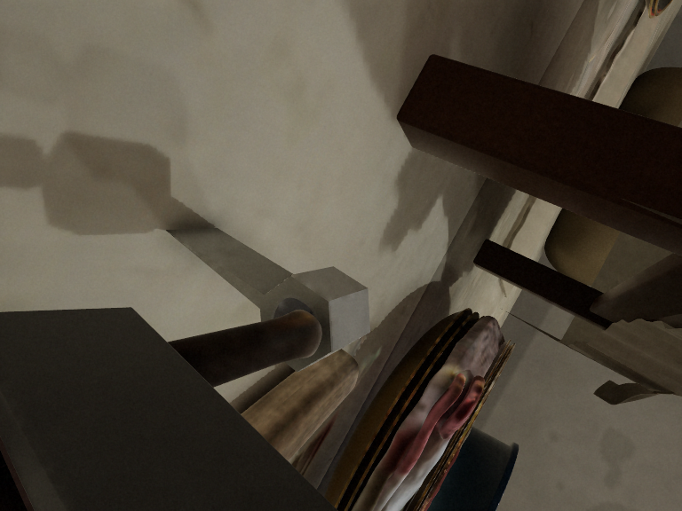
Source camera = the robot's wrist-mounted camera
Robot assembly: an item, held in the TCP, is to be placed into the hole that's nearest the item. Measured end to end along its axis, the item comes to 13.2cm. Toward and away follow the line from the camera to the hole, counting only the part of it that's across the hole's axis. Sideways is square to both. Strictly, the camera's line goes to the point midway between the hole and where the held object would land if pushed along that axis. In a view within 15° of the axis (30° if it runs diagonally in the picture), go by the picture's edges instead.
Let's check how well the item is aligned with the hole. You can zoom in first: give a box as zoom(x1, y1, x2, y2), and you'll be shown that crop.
zoom(170, 210, 400, 440)
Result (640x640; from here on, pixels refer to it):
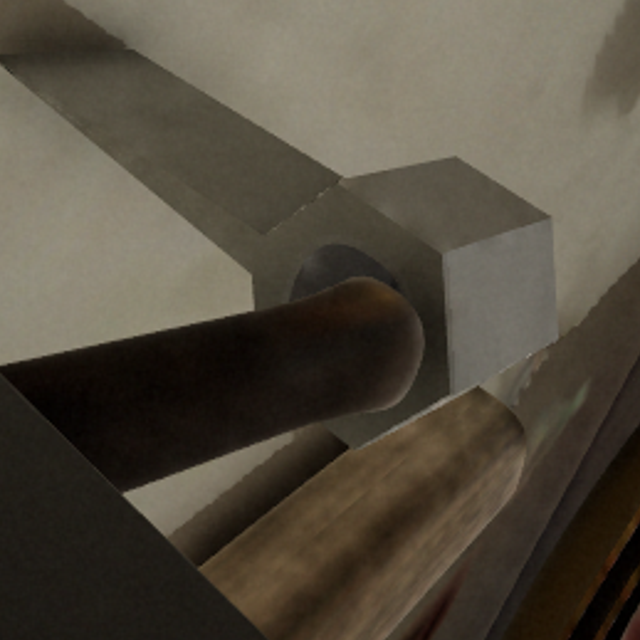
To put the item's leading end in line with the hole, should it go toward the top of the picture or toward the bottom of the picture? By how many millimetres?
up, 3.0 mm
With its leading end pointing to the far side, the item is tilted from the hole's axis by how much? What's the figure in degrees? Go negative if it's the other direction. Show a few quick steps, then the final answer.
Leading end at [376, 340]
30 mm back along its center line: [133, 412]
If it were straight, that would be at [131, 442]
The difference has a component of 10.3 px to the near side
At about 10.31 px/mm, that's 10.3 / 10.31 = 1.0 mm
Its tail end leans asin(1.0 / 30) = 2° that way, so its leading end points to the far side
Answer: 2
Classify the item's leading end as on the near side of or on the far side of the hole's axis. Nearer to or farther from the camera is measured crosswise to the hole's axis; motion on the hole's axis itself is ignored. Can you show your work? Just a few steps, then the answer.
Leading end at [376, 340], hole at [345, 317]
Gap along the axis ≈ 5.3 mm
Pushed straight in, it lands at [407, 327]
Its miss has a component of 54.5 px to the near side
Scale that way ≈ 8.54 px/mm
Offset = 54.5 / 8.54 = 6.4 mm
Answer: near side
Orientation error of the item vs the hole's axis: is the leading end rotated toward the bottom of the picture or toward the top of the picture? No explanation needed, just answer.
down
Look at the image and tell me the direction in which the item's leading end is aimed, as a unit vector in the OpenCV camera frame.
[0.48, -0.01, 0.88]
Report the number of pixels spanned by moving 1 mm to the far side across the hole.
8.3
